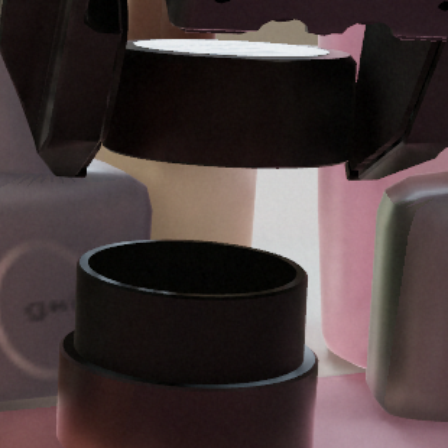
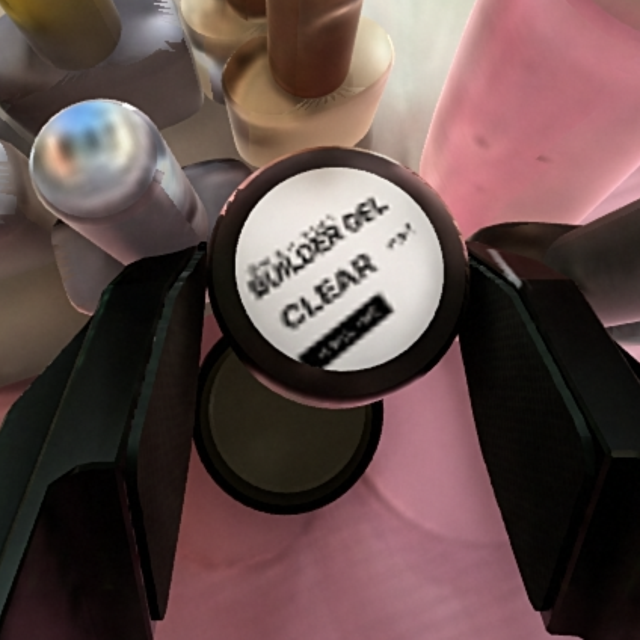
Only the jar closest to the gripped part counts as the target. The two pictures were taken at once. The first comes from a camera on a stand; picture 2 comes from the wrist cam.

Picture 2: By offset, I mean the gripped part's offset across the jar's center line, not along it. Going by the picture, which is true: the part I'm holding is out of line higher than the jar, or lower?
higher
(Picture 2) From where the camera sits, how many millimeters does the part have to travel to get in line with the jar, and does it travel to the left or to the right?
7 mm, to the left
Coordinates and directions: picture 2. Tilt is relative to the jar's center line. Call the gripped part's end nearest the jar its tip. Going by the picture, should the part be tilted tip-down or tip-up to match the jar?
tip-up
